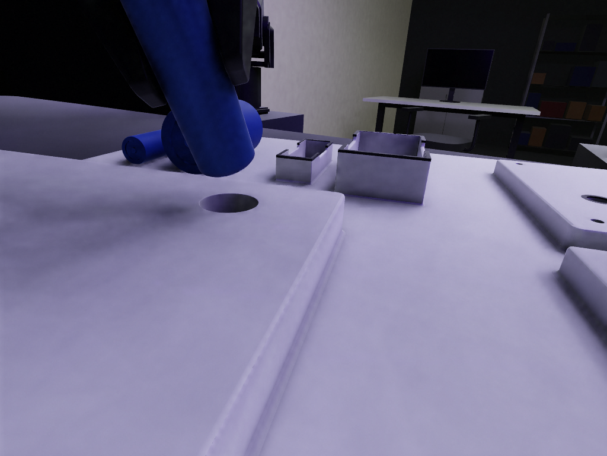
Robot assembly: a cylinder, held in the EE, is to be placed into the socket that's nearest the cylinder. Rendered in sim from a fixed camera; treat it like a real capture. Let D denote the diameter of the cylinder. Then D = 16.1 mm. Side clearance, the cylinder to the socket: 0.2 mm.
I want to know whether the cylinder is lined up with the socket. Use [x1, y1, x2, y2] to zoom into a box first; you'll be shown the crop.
[90, 0, 390, 300]
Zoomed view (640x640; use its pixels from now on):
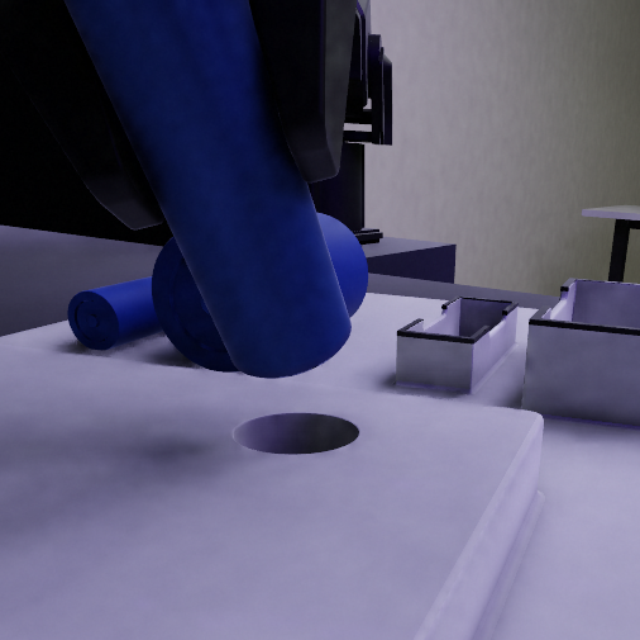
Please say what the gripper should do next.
Swing the cylinder's tail end 16° right and 20° away from the camera, pivoting on its leading end. Then guide it straight in.
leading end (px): [292, 342]
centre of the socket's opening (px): [296, 431]
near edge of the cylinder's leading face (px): [300, 376]
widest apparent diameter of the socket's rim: 125 px
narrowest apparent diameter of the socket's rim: 40 px
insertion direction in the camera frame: [-0.05, 0.92, 0.40]
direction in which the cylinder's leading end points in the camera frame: [0.17, 0.69, 0.71]
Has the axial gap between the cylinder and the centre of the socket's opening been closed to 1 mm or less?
no
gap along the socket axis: 12.4 mm
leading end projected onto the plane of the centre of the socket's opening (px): [295, 432]
